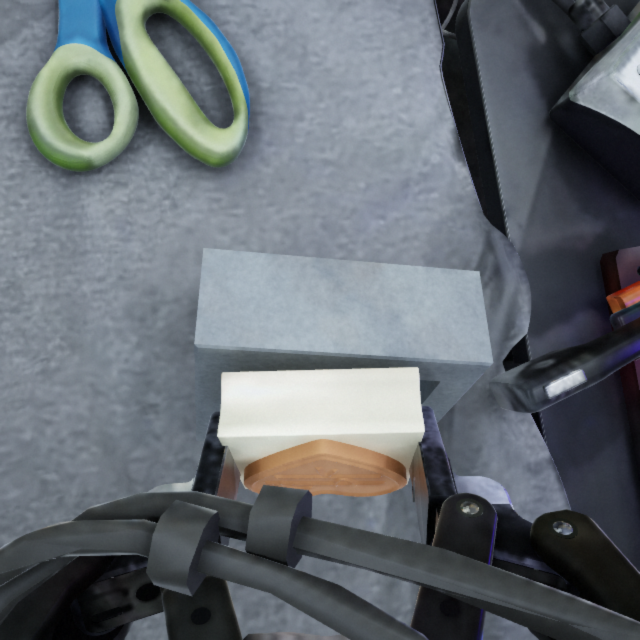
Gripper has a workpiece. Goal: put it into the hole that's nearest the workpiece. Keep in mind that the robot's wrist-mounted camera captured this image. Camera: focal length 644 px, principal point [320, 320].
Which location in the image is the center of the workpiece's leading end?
[322, 405]
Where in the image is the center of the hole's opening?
[336, 408]
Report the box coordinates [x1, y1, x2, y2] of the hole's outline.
[249, 370, 440, 438]
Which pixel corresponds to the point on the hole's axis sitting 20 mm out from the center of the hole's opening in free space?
[338, 470]
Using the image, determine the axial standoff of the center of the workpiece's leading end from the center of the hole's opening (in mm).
5.4 mm
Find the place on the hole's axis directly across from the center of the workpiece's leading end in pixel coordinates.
[337, 424]
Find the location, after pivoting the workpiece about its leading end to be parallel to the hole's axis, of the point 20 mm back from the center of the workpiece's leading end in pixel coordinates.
[323, 472]
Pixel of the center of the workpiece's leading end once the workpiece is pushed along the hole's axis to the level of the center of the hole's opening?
[322, 388]
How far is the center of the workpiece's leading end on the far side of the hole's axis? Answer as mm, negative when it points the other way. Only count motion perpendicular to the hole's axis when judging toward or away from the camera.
-17.1
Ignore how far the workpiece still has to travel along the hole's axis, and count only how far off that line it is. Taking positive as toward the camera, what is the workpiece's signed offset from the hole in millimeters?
+17.1 mm
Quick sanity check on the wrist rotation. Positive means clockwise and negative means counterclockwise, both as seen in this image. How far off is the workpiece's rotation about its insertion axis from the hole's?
-11°
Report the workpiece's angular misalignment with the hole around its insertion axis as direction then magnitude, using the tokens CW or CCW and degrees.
CCW 11
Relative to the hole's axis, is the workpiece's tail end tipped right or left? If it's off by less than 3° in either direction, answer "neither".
neither
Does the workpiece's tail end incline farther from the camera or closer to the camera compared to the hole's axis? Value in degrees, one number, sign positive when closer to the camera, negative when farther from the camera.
0
